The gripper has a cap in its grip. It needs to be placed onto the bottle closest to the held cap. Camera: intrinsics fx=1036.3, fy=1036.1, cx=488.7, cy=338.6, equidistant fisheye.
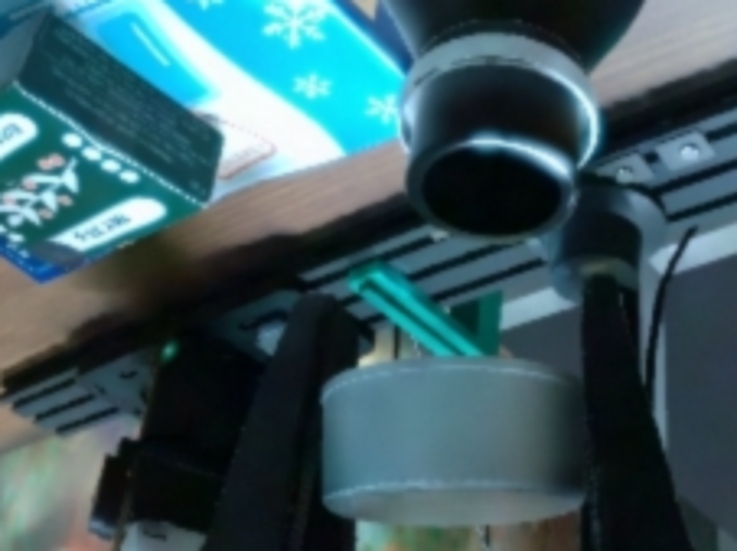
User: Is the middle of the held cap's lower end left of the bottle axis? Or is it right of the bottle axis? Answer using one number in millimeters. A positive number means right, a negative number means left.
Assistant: -2.6

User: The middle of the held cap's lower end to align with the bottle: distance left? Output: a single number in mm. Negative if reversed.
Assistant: -2.6

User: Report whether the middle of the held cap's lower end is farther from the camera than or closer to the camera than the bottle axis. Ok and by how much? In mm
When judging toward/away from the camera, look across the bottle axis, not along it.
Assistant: closer, 6.7 mm

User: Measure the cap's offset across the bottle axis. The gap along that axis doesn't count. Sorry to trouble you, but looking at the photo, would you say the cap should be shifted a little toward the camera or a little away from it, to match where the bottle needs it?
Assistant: away

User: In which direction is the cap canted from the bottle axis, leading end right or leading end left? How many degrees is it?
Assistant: left, 6°

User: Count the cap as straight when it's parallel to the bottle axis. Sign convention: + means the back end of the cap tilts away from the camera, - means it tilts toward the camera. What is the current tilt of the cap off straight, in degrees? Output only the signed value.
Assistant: +13

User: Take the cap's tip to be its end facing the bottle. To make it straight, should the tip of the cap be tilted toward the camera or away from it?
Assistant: The tip should be tilted 13° away from the camera.
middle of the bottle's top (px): (491, 193)
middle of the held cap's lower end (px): (452, 393)
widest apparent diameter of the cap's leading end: 261 px
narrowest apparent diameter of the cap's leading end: 69 px
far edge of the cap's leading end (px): (448, 423)
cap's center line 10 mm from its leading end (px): (454, 477)
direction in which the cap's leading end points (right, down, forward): [-0.02, -0.95, 0.31]
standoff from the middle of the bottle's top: 36.1 mm
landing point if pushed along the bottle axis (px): (475, 161)
